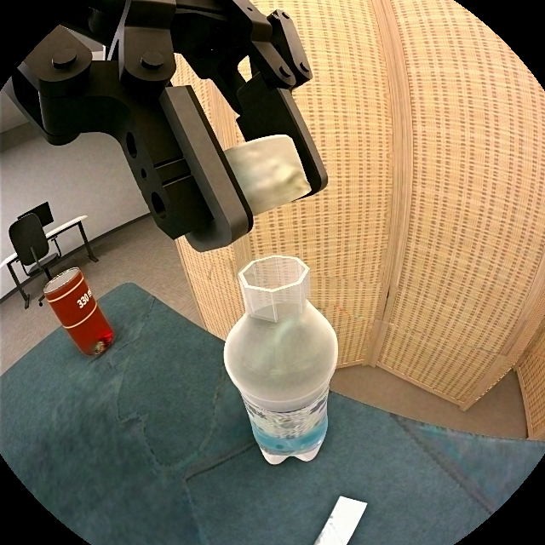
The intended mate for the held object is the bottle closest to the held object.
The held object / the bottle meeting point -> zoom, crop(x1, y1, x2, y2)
crop(130, 100, 390, 360)
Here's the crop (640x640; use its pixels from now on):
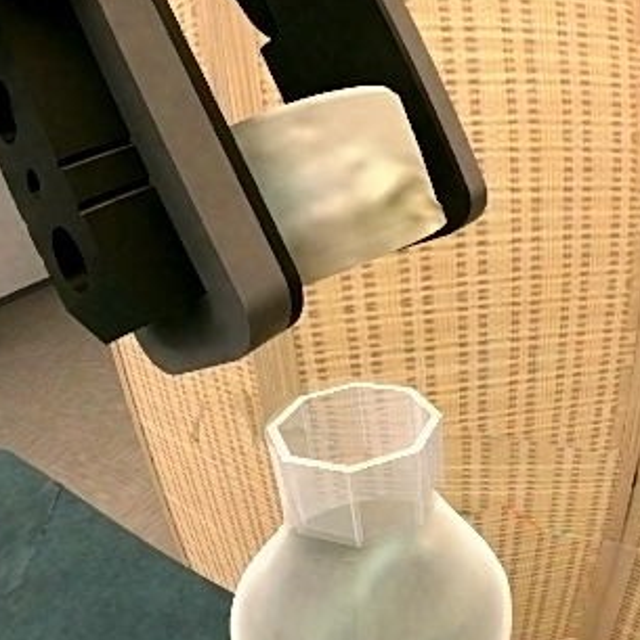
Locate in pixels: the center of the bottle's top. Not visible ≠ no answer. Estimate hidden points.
[353, 420]
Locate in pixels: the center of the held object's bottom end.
[320, 260]
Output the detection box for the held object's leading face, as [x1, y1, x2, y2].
[199, 218, 446, 313]
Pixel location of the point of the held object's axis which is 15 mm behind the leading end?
[276, 146]
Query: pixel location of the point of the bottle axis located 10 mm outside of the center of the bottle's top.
[345, 359]
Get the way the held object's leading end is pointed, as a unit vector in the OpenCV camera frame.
[0.33, 0.86, 0.40]
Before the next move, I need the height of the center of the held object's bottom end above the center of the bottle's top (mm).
25.7 mm
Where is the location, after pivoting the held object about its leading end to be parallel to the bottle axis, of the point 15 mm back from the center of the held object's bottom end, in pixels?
[303, 138]
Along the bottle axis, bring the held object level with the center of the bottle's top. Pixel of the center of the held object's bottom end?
[345, 440]
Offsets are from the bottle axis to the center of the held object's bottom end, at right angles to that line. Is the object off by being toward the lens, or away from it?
Toward the lens, 5.1 mm.
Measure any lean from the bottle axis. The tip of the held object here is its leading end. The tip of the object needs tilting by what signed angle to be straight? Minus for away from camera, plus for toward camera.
-6°
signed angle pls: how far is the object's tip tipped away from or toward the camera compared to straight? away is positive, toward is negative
-6°
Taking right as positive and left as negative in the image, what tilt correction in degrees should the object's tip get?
-12°
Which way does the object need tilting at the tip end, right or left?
Left
